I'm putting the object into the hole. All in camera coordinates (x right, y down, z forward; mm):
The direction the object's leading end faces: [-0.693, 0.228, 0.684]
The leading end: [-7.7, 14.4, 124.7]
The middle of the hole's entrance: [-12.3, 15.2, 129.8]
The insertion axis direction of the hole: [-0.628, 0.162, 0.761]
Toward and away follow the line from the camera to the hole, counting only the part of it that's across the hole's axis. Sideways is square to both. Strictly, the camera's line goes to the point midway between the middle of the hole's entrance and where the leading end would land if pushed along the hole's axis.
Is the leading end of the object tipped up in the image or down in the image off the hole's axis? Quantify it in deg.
Down, 3.7 degrees
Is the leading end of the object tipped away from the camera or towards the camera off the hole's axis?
Towards
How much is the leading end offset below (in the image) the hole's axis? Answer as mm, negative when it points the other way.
0.4
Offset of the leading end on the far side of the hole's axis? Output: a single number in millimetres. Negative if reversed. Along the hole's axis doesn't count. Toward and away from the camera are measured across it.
0.3
